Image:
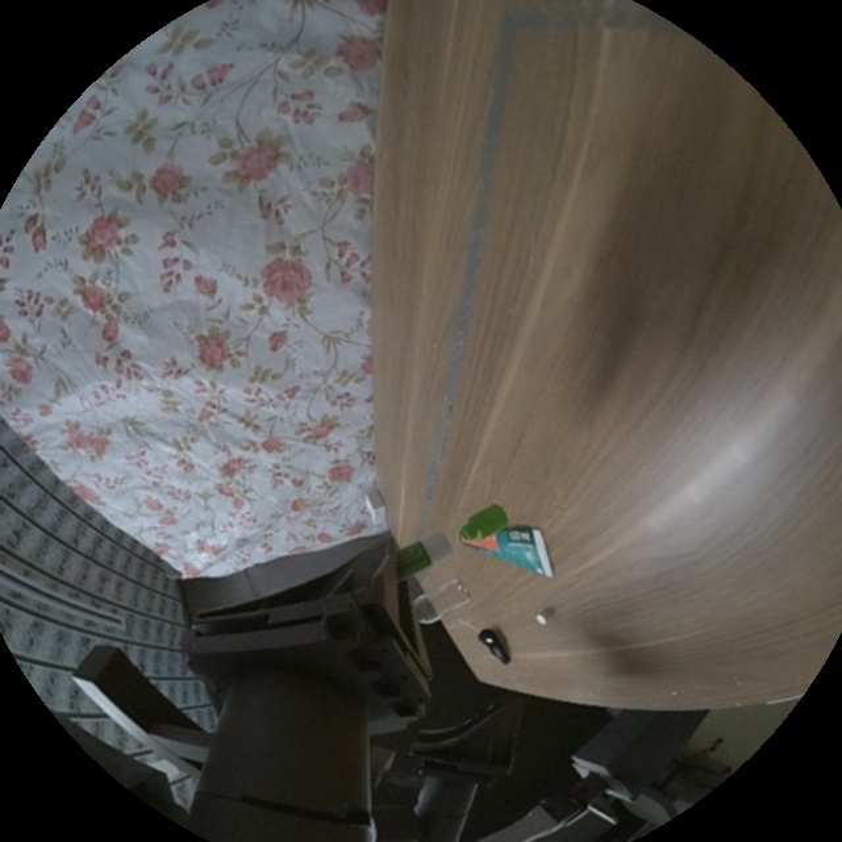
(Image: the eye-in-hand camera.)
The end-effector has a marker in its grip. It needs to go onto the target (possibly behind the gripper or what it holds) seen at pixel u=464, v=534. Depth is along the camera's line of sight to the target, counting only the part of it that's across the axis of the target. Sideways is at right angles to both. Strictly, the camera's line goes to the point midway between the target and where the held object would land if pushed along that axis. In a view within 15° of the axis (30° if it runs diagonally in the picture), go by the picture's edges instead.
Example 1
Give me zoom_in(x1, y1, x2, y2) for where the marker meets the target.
zoom_in(360, 480, 500, 620)
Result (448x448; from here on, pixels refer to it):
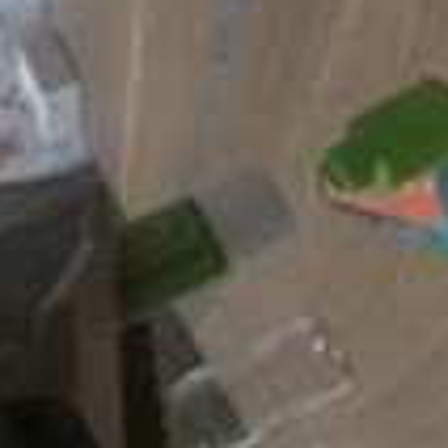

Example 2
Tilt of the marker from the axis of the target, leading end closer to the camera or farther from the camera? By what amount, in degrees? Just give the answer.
6 degrees closer

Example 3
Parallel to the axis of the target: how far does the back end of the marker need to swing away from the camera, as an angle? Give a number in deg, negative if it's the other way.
-6
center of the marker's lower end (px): (277, 201)
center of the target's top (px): (334, 175)
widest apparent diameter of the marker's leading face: 91 px
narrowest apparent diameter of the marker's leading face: 17 px
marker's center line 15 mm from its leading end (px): (205, 237)
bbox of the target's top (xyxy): [319, 151, 350, 200]
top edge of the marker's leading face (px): (256, 161)
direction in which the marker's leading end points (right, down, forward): [0.89, -0.36, 0.27]
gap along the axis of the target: 12.4 mm
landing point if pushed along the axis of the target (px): (333, 172)
